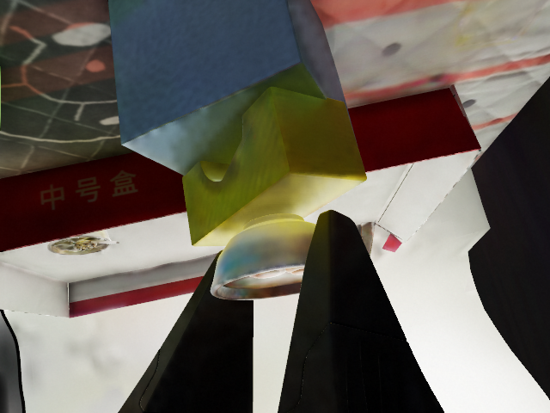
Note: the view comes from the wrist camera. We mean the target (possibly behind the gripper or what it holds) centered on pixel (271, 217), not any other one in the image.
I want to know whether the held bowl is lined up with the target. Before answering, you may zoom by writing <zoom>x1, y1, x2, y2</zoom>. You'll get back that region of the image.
<zoom>120, 40, 410, 330</zoom>
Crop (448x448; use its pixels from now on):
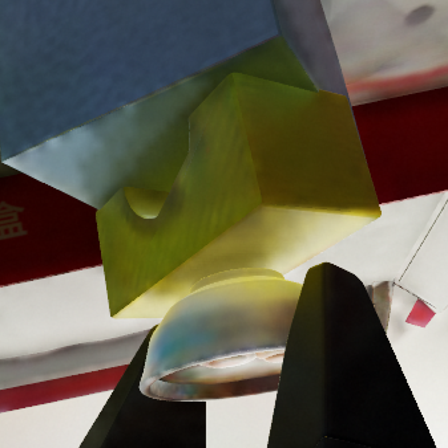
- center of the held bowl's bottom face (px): (236, 284)
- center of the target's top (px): (234, 273)
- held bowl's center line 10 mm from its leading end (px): (244, 332)
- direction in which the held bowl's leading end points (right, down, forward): [-0.15, -0.92, 0.37]
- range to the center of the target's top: 13.9 cm
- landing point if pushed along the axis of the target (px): (233, 270)
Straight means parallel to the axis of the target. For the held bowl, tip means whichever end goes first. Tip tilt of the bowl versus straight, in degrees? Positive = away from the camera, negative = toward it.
+2°
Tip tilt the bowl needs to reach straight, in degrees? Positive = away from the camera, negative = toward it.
-2°
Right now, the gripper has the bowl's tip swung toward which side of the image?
Right
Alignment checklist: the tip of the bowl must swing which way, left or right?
left
